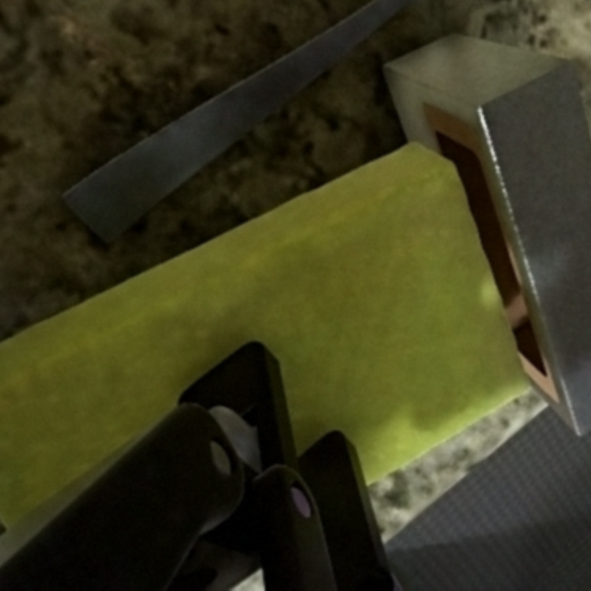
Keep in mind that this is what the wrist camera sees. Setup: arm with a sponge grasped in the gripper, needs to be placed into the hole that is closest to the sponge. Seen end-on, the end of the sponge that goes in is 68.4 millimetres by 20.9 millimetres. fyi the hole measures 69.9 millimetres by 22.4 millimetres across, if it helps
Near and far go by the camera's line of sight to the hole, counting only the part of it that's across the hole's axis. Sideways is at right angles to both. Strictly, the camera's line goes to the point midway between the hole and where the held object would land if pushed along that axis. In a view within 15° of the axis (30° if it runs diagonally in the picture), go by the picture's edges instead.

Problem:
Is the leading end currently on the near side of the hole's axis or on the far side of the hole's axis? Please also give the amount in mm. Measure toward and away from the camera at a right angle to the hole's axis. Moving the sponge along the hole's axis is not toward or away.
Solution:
3.9 mm to the near side
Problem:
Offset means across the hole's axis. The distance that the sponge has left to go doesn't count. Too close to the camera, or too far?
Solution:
Too close.
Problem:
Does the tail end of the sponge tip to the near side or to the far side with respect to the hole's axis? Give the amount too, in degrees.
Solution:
0 deg
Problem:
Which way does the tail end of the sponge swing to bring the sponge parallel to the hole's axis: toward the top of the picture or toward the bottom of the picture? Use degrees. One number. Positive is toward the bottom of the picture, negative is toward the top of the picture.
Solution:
0
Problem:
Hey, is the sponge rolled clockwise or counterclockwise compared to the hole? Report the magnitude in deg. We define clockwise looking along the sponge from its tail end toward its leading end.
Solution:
3 deg counterclockwise
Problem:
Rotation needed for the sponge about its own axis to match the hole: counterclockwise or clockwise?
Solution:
clockwise
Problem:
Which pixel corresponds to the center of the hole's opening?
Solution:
[492, 257]
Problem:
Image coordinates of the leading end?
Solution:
[478, 265]
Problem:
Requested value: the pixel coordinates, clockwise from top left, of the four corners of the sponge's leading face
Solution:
[419, 138], [456, 158], [535, 389], [494, 348]
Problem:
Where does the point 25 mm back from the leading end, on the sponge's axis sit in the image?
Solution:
[391, 312]
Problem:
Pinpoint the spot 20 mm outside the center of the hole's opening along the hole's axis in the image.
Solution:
[426, 293]
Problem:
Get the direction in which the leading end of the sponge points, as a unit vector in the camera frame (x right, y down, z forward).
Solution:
[0.88, -0.42, 0.21]
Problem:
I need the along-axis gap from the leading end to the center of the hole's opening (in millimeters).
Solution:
5.5
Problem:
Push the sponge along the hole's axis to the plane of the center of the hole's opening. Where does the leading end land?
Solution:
[496, 254]
